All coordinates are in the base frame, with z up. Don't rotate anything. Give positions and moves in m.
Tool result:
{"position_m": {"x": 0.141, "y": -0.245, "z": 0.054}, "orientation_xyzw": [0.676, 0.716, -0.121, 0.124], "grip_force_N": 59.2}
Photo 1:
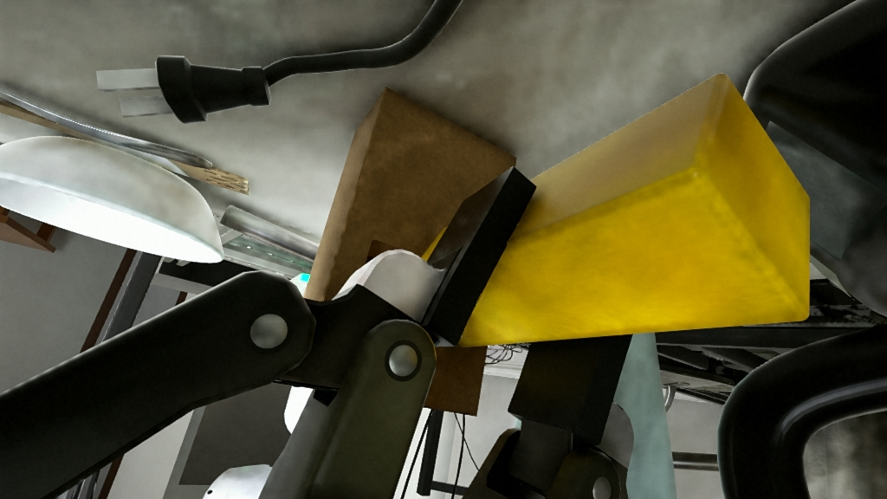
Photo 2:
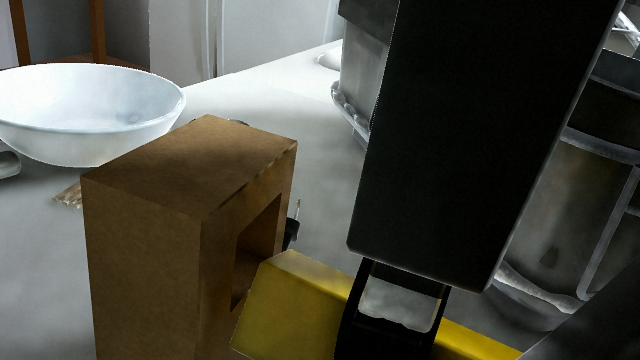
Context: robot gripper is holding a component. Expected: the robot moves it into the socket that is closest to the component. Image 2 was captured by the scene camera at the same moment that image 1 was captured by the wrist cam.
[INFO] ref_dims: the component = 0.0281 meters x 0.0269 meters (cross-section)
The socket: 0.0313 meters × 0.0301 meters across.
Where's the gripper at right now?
{"x": 0.141, "y": -0.245, "z": 0.054}
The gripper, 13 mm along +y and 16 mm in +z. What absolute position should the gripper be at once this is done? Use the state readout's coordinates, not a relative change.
{"x": 0.141, "y": -0.232, "z": 0.070}
